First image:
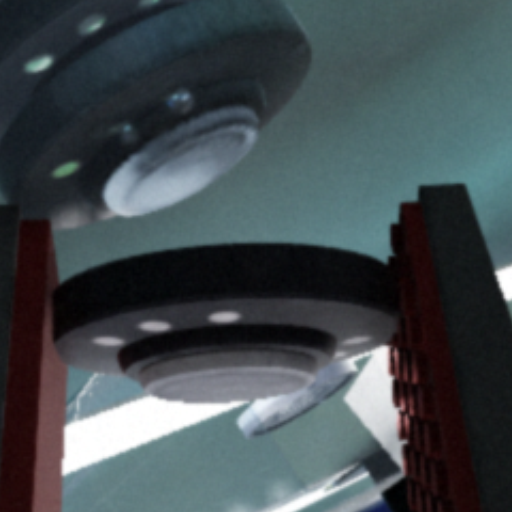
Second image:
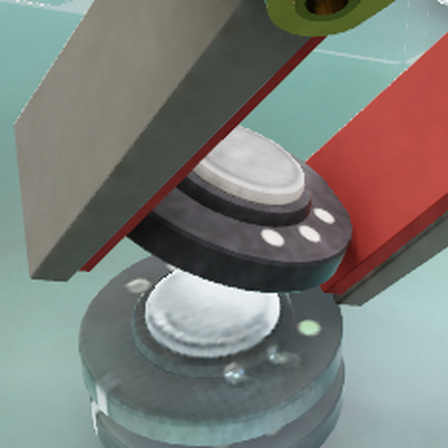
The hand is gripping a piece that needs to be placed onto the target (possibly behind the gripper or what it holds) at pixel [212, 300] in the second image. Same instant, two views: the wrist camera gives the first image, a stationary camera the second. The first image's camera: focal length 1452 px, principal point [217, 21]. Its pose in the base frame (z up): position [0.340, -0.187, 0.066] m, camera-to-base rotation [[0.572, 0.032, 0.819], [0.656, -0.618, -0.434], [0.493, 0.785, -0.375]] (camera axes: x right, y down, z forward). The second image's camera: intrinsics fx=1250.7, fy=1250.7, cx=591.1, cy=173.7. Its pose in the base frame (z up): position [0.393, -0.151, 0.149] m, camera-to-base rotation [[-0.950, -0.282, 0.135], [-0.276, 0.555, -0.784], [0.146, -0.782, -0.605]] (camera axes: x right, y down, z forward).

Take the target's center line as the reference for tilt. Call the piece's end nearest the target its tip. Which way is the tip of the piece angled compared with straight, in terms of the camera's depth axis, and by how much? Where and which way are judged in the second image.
Toward the camera, 9°
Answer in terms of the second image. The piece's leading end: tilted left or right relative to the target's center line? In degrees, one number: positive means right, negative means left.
-24
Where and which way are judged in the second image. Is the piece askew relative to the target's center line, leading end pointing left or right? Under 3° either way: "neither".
Left
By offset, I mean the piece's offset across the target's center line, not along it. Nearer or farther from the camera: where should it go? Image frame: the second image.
nearer
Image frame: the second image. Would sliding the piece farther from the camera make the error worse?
Yes
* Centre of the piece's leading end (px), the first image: [223, 292]
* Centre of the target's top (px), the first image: [188, 171]
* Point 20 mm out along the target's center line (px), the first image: [286, 337]
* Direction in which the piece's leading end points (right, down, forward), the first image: [-0.06, -0.90, 0.42]
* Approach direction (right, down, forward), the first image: [-0.49, -0.79, 0.37]
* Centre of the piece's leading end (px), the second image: [217, 212]
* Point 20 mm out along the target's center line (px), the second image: [207, 190]
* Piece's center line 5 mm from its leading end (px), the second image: [231, 183]
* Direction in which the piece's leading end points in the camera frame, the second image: [-0.49, 0.81, 0.32]
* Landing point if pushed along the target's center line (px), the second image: [219, 275]
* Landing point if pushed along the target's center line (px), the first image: [168, 197]
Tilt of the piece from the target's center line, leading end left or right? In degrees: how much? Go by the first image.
26° right
